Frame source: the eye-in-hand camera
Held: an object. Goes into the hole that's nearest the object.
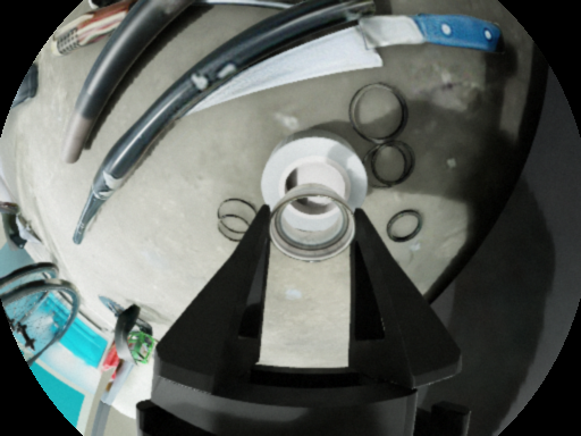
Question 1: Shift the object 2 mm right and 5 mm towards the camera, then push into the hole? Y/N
No. That move goes the wrong way. Shift the object 2 mm right and 5 mm away from the camera. Then slide it straight in.
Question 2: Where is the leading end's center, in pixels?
(311, 210)
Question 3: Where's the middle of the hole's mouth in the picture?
(314, 190)
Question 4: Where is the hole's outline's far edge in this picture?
(315, 214)
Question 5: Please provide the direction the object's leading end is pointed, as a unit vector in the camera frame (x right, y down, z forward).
[0.06, -0.61, 0.79]
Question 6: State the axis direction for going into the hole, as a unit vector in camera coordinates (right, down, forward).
[0.08, -0.60, 0.80]
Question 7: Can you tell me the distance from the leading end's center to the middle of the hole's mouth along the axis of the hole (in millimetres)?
31 mm
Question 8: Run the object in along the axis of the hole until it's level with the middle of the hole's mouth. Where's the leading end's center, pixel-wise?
(311, 183)
